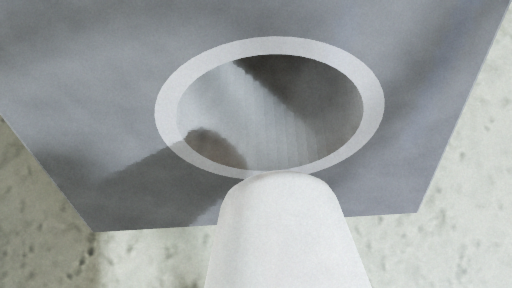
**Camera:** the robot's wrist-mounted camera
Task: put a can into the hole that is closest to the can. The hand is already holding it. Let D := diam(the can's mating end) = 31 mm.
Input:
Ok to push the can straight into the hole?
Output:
Yes. It's lined up and straight, so push it straight in.
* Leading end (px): (277, 190)
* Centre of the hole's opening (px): (269, 121)
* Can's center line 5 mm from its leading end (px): (279, 219)
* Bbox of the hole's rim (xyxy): [176, 54, 363, 170]
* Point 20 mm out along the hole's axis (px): (276, 224)
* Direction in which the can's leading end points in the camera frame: [-0.05, -0.83, 0.55]
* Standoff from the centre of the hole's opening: 14 mm
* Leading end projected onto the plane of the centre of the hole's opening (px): (272, 119)
